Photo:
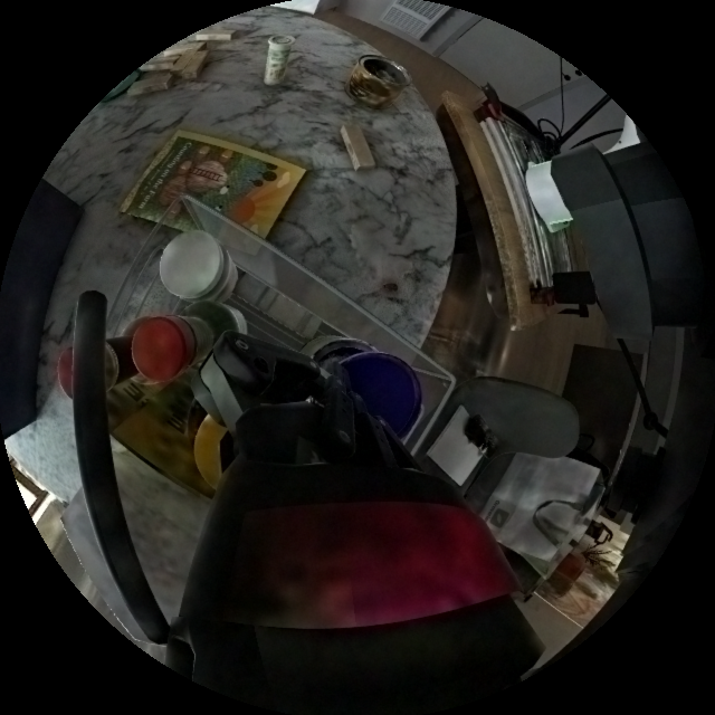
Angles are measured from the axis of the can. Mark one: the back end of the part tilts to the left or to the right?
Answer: left
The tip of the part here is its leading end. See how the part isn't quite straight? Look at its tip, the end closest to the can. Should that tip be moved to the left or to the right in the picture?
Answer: Left
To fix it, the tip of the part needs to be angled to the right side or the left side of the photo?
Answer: It needs to be angled to the left side.
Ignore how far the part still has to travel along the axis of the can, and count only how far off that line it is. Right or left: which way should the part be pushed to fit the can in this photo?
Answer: It should be pushed to the left.
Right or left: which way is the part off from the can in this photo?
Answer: It's off to the right.
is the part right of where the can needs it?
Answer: yes
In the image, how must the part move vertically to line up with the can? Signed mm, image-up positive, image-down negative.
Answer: +6.0 mm
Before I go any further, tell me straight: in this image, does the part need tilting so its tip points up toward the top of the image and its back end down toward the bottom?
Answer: No
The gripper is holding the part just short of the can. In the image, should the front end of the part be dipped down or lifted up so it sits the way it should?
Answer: down
